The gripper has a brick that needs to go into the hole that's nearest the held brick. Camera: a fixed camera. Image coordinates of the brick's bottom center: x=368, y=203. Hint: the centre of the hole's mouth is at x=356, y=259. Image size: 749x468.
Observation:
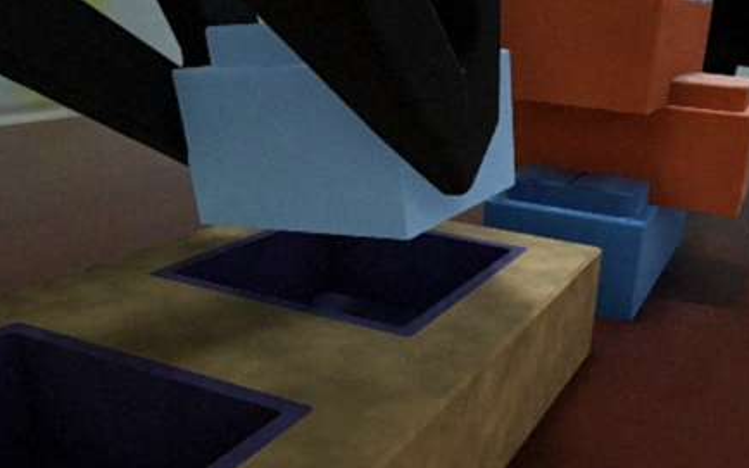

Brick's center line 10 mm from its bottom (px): x=360, y=130
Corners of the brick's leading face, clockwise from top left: x=198, y=224, x=340, y=177, x=516, y=184, x=409, y=240
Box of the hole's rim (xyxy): [169, 214, 512, 327]
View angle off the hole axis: 70.9°
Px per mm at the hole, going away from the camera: 2.3
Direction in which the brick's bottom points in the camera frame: [0.04, 0.93, 0.37]
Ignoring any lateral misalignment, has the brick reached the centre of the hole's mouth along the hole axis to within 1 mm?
No
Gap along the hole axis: 8.6 mm
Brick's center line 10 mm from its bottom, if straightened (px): x=368, y=130
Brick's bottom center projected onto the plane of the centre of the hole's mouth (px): x=369, y=261
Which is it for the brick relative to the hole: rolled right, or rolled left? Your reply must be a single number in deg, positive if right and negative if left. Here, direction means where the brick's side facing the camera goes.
-1.4
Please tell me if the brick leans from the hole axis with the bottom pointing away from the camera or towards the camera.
Towards
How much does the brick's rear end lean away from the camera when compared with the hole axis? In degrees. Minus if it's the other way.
+2.8
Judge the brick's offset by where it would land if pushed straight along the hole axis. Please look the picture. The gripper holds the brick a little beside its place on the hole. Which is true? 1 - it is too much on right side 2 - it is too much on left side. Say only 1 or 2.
1
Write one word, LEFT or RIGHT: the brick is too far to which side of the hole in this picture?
RIGHT
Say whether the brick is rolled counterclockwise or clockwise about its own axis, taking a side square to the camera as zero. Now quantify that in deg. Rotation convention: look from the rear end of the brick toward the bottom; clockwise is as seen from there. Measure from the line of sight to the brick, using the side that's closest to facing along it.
34.8° clockwise
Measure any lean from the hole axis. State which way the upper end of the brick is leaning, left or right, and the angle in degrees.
Left, 6.0 degrees
